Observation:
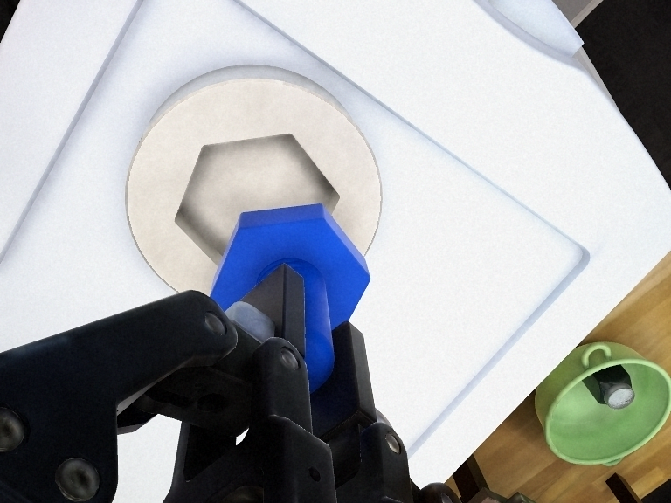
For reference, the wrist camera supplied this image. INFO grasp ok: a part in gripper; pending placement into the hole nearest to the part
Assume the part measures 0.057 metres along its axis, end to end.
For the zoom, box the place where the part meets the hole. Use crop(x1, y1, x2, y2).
crop(120, 20, 480, 380)
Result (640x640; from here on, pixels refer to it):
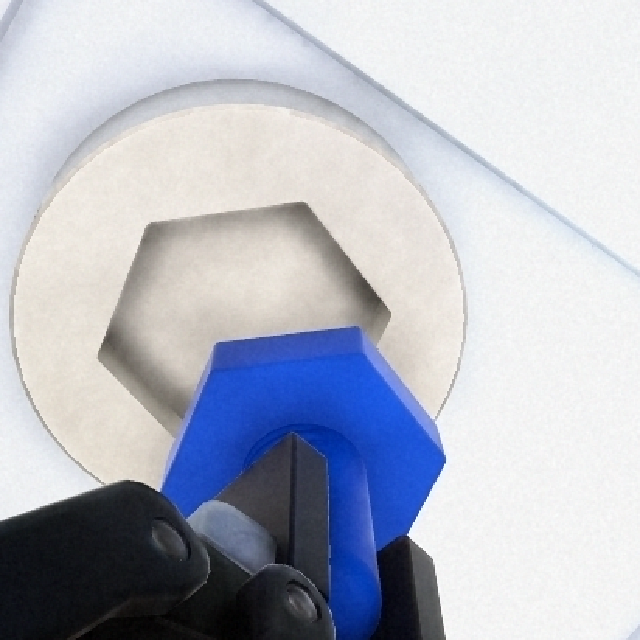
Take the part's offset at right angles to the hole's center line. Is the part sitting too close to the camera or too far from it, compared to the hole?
Too far
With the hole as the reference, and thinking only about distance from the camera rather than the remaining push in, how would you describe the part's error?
Further from the camera than the target
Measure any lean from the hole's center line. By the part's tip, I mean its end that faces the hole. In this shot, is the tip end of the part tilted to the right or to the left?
It's tilted to the right.
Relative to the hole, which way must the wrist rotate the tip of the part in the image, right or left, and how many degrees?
Left, 4 degrees
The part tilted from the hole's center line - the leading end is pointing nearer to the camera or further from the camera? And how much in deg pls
2 degrees further
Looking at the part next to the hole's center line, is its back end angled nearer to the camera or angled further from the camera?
nearer
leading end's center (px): [302, 442]
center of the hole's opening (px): [246, 335]
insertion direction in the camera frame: [-0.15, -0.45, 0.88]
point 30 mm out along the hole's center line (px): [252, 403]
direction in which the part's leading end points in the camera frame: [-0.08, -0.43, 0.90]
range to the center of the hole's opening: 21.2 cm
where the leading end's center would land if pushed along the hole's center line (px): [296, 404]
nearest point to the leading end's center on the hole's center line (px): [249, 370]
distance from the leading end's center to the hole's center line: 18.4 mm
